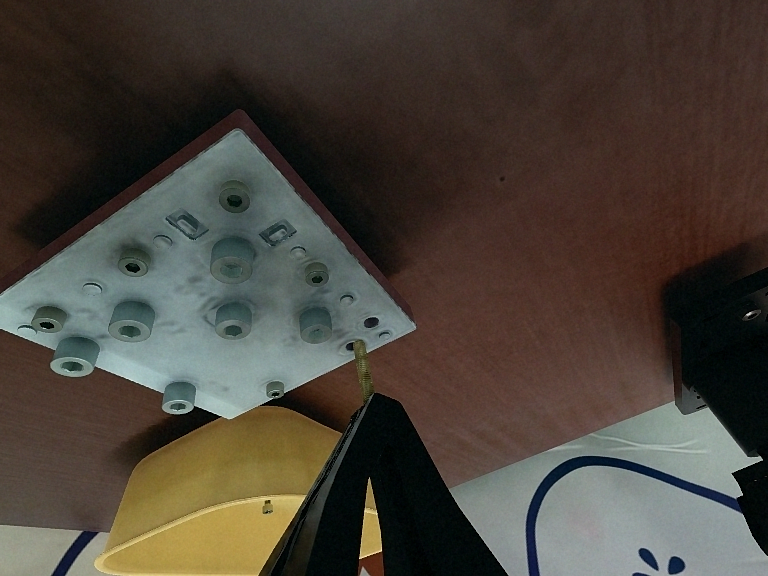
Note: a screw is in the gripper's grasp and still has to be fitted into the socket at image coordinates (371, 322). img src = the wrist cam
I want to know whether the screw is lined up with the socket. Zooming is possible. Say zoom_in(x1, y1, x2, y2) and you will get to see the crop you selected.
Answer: zoom_in(290, 310, 400, 420)
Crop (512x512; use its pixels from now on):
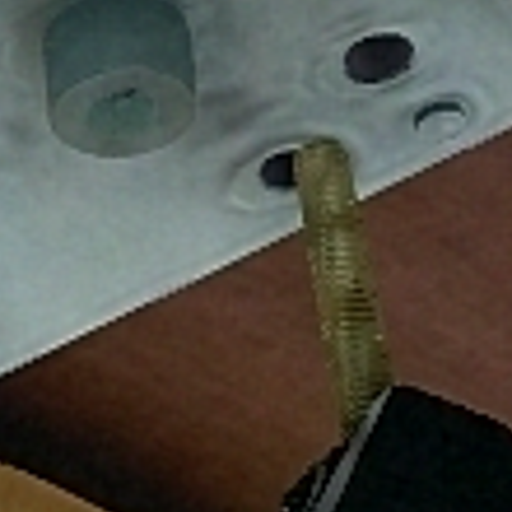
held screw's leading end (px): (318, 147)
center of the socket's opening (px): (379, 58)
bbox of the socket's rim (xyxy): [344, 35, 414, 81]
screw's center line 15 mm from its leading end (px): (347, 297)
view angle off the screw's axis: 55 deg
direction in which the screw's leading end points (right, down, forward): [-0.20, -0.72, 0.67]
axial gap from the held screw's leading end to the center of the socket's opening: 10.1 mm
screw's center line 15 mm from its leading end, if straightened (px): (346, 297)
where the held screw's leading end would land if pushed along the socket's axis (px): (301, 56)
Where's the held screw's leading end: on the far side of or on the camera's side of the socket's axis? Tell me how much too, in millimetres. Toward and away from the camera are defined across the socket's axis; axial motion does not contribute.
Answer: 2.7 mm to the camera's side
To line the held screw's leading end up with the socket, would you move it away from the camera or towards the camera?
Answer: away
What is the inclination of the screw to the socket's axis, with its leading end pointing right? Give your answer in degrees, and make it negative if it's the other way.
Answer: 0
